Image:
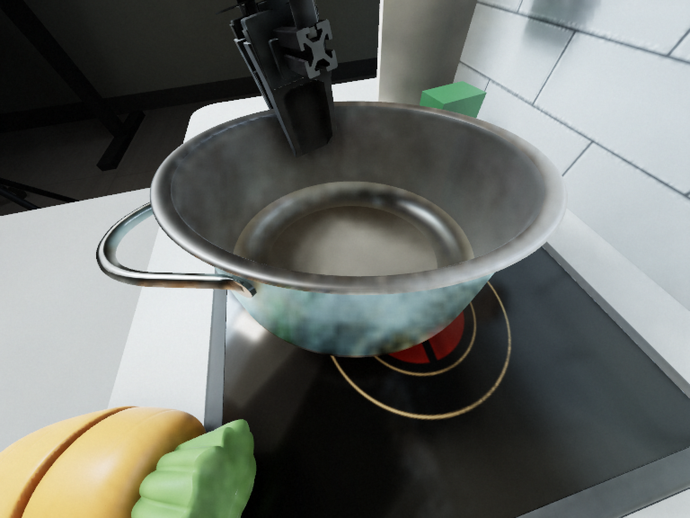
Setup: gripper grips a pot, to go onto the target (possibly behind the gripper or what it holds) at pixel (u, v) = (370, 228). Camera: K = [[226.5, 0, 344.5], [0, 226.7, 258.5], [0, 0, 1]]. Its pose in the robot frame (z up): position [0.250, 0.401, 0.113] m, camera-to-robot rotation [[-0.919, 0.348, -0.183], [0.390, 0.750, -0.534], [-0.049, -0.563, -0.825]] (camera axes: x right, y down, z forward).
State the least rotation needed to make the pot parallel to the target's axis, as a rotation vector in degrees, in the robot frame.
[-7, 6, 0]

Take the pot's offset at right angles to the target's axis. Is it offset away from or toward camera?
Toward
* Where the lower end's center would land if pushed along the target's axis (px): (352, 269)

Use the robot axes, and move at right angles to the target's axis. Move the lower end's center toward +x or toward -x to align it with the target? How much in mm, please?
23 mm -x

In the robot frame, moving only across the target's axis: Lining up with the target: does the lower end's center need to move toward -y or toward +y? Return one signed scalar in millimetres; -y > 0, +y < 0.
23

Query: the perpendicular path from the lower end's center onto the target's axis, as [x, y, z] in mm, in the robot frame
[-23.2, -22.9, 0.0]
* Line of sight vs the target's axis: 42°
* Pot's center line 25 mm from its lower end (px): (352, 212)

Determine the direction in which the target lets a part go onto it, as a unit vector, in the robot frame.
[0.00, 0.00, -1.00]

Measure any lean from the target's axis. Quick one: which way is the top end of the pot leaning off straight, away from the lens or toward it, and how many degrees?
Away from the lens, 9°

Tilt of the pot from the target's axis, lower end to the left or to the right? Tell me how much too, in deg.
2° left

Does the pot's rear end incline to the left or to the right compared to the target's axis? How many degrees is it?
2° right
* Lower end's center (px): (351, 253)
